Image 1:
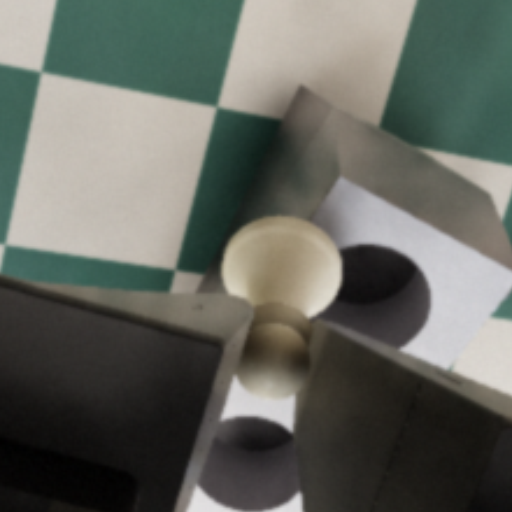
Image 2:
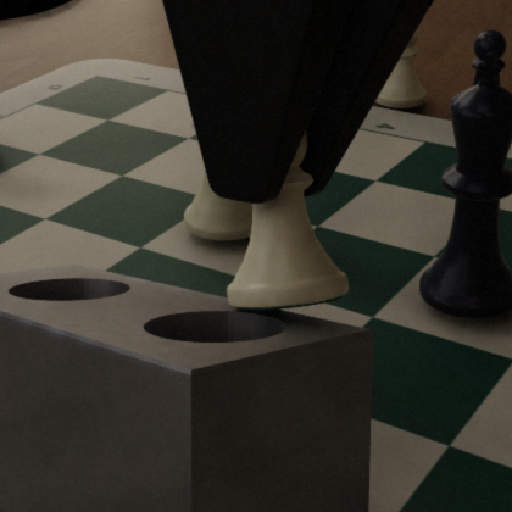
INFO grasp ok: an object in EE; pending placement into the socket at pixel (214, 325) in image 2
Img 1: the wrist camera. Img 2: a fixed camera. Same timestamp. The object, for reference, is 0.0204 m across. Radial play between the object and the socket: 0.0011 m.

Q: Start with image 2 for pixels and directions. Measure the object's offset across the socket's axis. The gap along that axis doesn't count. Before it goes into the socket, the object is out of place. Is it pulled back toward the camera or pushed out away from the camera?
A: Pushed out

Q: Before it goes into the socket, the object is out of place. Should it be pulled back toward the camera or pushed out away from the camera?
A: Pulled back

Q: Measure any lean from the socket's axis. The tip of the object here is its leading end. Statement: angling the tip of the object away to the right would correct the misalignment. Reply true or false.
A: false

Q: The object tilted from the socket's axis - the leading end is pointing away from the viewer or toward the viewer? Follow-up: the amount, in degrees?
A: 4 degrees toward

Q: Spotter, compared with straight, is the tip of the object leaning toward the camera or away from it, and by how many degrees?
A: Toward the camera, 4°
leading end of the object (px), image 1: (282, 263)
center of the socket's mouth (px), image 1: (366, 301)
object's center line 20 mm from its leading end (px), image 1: (274, 334)
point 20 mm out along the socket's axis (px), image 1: (372, 362)
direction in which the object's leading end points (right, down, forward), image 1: [0.13, -0.51, 0.85]
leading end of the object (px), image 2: (288, 300)
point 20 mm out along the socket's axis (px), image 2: (214, 199)
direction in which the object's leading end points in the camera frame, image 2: [0.11, 0.99, 0.11]
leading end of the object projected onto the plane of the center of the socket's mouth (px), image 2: (288, 310)
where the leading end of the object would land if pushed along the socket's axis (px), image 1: (282, 259)
